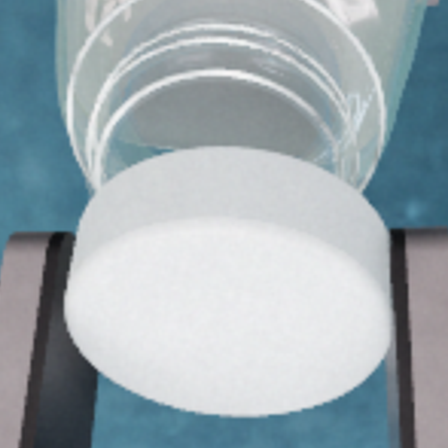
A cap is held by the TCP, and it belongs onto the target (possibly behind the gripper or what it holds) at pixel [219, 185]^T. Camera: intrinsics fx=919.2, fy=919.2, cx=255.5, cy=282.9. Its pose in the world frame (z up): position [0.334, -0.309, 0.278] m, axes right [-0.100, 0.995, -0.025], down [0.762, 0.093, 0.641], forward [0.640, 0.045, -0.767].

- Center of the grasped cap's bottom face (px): (234, 260)
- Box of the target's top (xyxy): [94, 70, 346, 282]
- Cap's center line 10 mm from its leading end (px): (228, 325)
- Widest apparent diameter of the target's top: 253 px
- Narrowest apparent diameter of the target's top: 210 px
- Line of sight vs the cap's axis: 51 degrees
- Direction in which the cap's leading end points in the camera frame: [0.05, -0.79, 0.62]
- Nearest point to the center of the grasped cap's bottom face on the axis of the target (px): (216, 221)
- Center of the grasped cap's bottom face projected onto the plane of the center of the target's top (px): (236, 223)
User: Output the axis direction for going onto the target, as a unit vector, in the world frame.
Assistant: [0.00, 0.00, -1.00]
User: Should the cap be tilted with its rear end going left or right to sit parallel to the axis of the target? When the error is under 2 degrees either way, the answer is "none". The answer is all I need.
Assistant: none
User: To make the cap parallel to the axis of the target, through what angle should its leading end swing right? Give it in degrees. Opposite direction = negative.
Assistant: -1
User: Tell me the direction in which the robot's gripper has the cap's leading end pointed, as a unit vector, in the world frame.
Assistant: [-0.21, 0.01, -0.98]
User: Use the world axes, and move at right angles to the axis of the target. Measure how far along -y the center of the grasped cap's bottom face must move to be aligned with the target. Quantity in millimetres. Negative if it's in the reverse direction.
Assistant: 3
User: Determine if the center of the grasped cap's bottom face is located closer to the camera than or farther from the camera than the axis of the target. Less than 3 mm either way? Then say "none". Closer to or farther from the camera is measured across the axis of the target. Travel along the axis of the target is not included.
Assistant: Farther
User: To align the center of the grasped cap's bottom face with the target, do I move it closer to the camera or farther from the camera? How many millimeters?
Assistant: 6 mm closer
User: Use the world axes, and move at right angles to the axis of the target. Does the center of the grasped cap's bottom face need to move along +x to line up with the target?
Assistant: No
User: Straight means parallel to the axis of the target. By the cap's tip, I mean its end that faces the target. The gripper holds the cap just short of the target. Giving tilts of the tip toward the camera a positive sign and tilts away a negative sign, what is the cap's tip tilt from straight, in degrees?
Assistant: +12°
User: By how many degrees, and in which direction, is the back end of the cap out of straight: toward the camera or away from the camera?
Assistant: 12°, away from the camera
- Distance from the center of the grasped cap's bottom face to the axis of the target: 6 mm
